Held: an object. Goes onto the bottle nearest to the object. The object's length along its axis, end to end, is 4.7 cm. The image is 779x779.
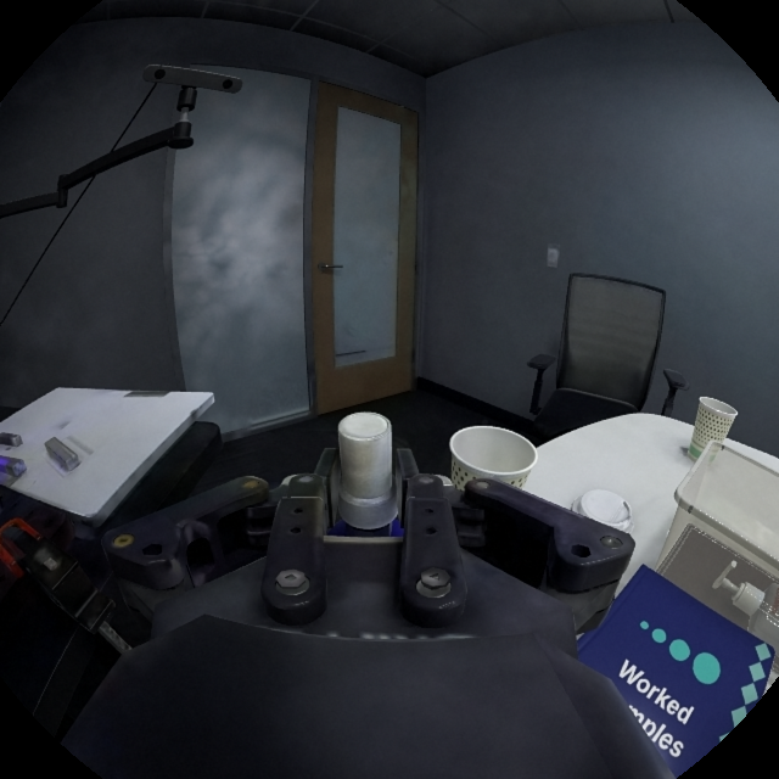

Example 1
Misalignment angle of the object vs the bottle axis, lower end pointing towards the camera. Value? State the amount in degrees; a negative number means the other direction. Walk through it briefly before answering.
Lower end at (368, 507)
30 mm back along its center line: (366, 458)
If it were straight, that would be at (367, 454)
The difference has a component of 3.3 px nearer to the camera
At about 1.22 px/mm, that's 3.3 / 1.22 = 2.7 mm
Its back end leans asin(2.7 / 30) = 5° that way, so its lower end points further from the camera
=> -5
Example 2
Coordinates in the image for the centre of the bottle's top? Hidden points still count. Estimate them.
(368, 516)
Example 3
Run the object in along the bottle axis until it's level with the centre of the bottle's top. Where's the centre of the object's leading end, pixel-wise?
(368, 515)
